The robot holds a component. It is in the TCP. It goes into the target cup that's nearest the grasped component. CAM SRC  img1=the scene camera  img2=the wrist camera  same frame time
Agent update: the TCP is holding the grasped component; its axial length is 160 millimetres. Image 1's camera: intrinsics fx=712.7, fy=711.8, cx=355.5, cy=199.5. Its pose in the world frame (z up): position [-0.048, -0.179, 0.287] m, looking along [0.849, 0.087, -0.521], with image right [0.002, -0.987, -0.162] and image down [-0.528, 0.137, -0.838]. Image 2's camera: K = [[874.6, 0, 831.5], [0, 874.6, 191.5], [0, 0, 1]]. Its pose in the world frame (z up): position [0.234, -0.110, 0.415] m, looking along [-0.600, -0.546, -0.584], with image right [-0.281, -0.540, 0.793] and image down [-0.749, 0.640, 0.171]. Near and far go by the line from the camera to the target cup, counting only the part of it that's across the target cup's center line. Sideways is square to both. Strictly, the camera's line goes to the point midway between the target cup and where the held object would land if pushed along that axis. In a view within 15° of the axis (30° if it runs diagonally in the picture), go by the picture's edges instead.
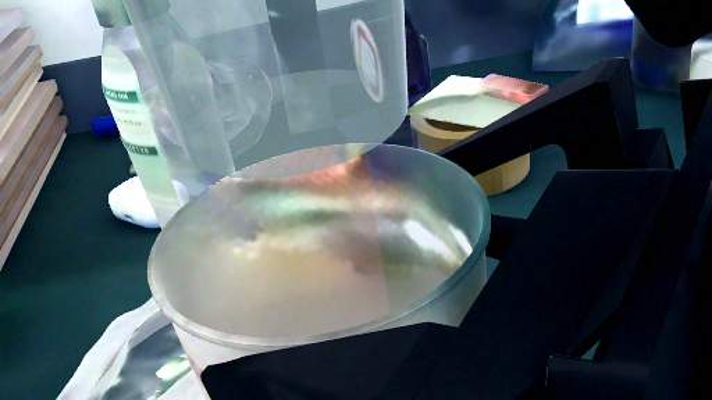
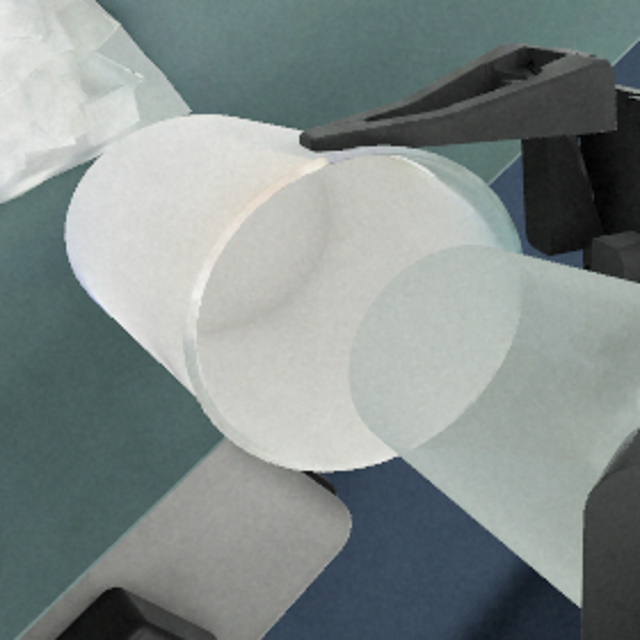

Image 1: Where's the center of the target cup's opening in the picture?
(317, 224)
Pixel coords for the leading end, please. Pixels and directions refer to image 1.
(294, 117)
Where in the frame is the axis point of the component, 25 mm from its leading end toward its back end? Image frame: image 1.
(271, 11)
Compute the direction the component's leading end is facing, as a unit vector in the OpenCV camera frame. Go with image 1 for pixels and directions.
[0.15, 0.82, 0.55]
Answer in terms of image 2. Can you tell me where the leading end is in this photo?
(455, 347)
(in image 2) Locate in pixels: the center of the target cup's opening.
(381, 309)
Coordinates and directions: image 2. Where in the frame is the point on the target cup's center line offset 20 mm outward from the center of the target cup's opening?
(420, 328)
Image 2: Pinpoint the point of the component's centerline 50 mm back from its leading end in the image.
(587, 411)
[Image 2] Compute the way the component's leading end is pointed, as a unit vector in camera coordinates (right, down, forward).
[-0.81, -0.18, 0.56]
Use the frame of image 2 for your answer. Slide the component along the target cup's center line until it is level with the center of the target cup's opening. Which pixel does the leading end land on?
(391, 314)
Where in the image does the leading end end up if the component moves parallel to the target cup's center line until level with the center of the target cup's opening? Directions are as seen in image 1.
(321, 231)
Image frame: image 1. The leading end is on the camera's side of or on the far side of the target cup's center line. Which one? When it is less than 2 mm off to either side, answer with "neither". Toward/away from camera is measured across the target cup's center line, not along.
camera's side
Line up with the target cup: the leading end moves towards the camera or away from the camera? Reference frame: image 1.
away
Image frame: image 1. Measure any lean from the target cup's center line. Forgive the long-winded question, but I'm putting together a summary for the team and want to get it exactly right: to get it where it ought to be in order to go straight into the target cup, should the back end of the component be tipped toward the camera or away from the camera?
Away
